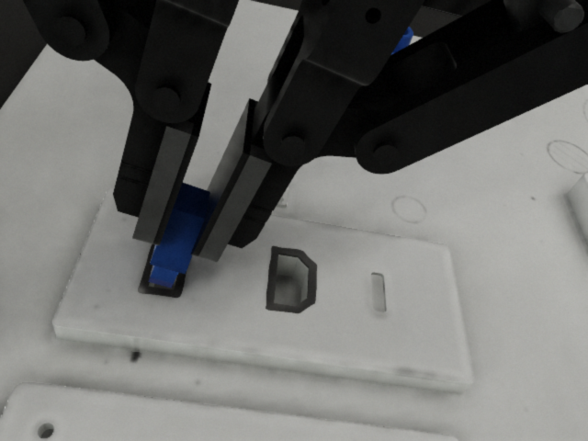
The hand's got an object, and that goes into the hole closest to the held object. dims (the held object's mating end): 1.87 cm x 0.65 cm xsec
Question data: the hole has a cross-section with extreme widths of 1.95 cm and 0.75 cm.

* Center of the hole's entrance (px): [168, 260]
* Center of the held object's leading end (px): [166, 258]
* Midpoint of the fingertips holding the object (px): [187, 207]
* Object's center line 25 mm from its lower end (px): [190, 202]
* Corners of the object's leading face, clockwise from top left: [162, 231], [183, 237], [171, 288], [148, 281]
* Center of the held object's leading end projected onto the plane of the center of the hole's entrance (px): [166, 266]
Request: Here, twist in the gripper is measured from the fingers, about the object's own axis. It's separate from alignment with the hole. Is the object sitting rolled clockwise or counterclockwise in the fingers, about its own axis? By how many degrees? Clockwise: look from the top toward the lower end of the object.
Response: 0 deg
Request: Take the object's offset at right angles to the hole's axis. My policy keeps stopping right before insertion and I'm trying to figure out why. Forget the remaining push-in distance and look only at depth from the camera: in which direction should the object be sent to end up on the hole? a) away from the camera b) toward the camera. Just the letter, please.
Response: a
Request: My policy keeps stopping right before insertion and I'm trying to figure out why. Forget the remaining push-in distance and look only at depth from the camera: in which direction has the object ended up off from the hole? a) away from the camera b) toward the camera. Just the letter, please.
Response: b
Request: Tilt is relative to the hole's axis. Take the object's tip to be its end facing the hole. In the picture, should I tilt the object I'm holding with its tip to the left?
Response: No
